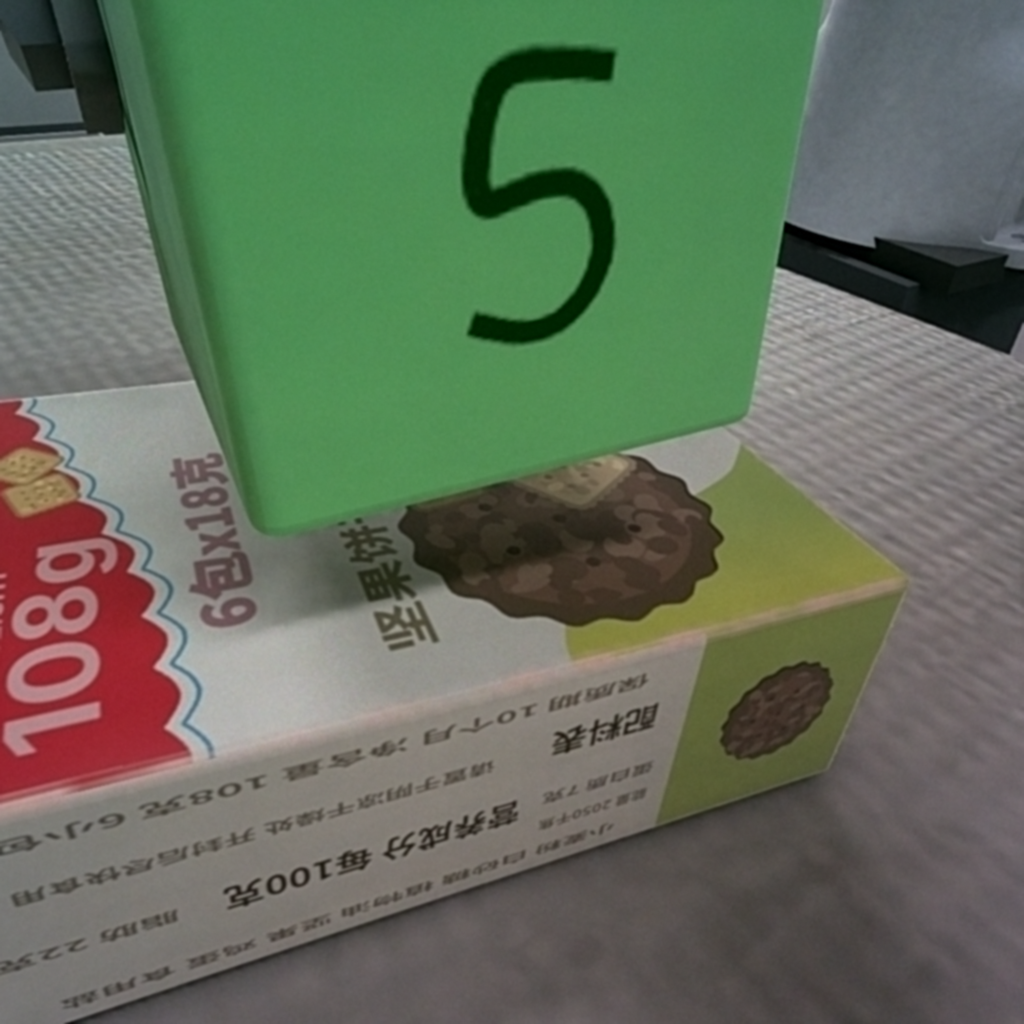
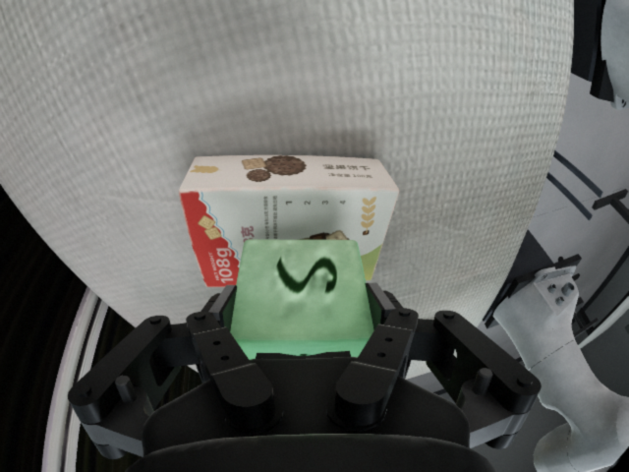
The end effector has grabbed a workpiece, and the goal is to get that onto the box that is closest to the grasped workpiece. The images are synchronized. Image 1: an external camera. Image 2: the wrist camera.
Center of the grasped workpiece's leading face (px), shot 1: (436, 372)
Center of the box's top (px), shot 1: (391, 484)
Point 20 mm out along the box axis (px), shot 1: (391, 382)
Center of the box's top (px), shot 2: (290, 245)
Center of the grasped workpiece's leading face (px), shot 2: (301, 274)
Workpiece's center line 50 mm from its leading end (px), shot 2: (302, 338)
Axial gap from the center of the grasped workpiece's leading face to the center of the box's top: 24 mm
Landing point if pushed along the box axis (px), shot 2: (298, 249)
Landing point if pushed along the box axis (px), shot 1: (433, 495)

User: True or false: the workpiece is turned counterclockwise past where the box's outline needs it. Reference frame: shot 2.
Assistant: True

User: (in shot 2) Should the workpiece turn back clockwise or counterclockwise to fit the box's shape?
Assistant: clockwise

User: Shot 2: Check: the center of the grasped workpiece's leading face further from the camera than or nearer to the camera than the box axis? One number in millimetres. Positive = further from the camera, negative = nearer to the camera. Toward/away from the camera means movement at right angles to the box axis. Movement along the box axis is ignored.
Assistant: 6

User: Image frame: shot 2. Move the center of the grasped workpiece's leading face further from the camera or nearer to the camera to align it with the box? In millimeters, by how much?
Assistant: Nearer, 6 mm

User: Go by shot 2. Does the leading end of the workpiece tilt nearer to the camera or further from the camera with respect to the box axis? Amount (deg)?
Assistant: Further, 1 deg

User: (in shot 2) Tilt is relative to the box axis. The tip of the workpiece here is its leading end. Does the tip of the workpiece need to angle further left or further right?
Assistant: Further left

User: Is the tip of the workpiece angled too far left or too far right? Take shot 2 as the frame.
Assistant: Too far right

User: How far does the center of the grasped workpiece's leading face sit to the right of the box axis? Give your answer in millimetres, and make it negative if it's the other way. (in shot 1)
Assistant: 7

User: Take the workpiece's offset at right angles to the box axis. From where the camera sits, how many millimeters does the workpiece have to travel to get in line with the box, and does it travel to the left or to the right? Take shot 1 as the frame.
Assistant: 7 mm, to the left

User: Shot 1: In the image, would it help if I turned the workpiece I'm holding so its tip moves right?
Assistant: No

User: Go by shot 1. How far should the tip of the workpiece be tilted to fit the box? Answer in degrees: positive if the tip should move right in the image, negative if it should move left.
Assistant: -5°
